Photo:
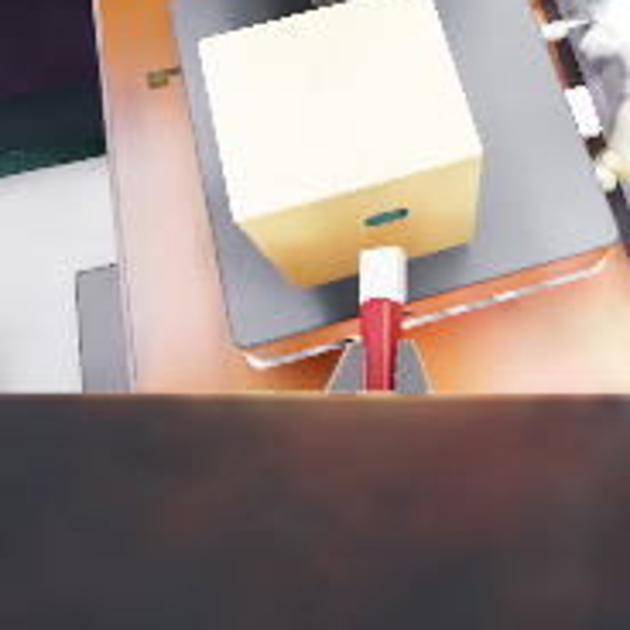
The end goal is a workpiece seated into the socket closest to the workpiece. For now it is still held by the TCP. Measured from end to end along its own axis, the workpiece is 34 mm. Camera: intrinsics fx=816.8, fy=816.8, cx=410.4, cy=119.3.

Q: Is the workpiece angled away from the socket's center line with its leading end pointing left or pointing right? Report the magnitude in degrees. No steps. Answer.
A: 16° right
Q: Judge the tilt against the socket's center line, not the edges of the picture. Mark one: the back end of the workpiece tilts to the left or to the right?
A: left
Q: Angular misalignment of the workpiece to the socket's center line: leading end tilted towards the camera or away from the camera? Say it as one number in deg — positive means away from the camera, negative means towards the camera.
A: 1
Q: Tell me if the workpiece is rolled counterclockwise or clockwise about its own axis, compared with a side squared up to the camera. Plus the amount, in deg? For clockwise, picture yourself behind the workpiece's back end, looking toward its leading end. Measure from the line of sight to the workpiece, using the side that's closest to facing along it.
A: Can't tell exactly from this view: probably between 2° counterclockwise and 42° counterclockwise. I'd look again from closer, or from another side.
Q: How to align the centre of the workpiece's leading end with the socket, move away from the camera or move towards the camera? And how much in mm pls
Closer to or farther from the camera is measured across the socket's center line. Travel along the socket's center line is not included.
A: Can't tell exactly from this view: somewhere between 3.0 mm away and 15.0 mm away. A closer look or another angle would help.
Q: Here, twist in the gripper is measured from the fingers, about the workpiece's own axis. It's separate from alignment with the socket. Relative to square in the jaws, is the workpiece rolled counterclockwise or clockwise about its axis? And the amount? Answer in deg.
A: Hard to tell from this view: somewhere between 1° clockwise and 38° counterclockwise. I'd look again from closer, or from another side.
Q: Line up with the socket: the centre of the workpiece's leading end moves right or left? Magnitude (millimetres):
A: 2.5 mm right
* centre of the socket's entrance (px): (386, 217)
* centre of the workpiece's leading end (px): (383, 250)
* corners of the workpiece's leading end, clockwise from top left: (361, 250), (397, 246), (405, 250), (369, 254)
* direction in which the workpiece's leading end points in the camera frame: [0.00, -0.92, 0.39]
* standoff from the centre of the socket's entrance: 8.0 mm
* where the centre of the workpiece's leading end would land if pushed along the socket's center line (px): (373, 213)
